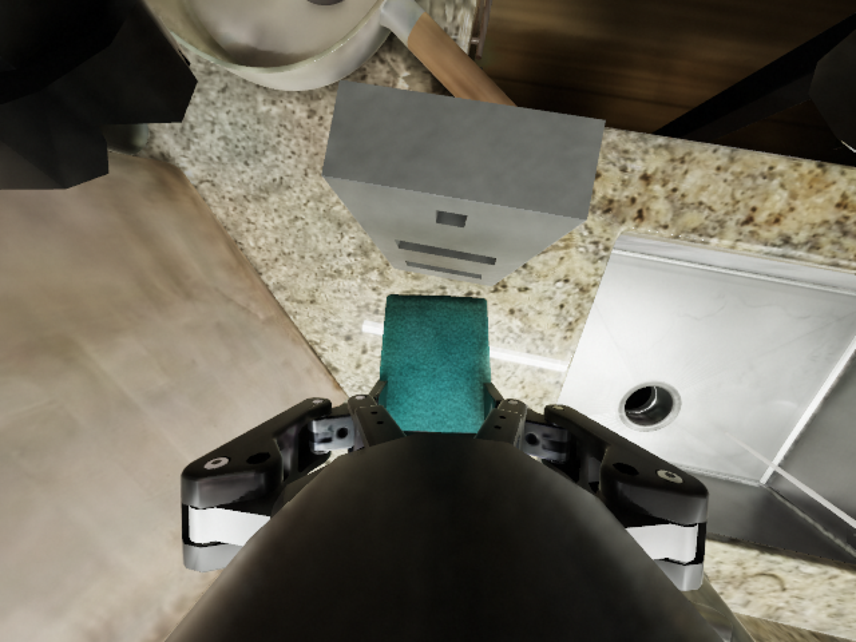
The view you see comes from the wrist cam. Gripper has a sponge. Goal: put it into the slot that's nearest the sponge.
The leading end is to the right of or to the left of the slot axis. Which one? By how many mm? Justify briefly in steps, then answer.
Leading end at (437, 299), slot at (446, 253)
Gap along the axis ≈ 34.1 mm
Pushed straight in, it lands at (446, 253)
Its miss has a component of 0.0 px to the left
Scale that way ≈ 1.37 px/mm
Offset = 0.0 / 1.37 = 0.0 mm
So: 0.0 mm
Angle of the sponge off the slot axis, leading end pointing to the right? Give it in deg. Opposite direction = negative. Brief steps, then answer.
Leading end at (437, 299)
50 mm back along its center line: (436, 368)
If it were straight, that would be at (425, 366)
The difference has a component of 11.5 px to the right
At about 1.43 px/mm, that's 11.5 / 1.43 = 8.0 mm
Its back end leans asin(8.0 / 50) = 9° that way, so its leading end points to the left
So: -9
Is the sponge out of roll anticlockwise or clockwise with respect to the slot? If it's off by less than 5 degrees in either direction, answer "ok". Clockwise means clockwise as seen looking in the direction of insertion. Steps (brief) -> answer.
Across its leading end, its midline runs from (390, 298) to (485, 300)
Matched to the slot, that would run from (390, 298) to (485, 300)
So it's rolled about 0°
So: ok
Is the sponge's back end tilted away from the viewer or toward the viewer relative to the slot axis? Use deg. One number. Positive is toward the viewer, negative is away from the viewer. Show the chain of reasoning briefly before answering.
If it were straight, the sponge would be seen about 84° from end-on
It's seen about 70° from end-on
Its back end leans 84 - 70 = 14° toward the viewer, so its leading end points away from the viewer
So: +14
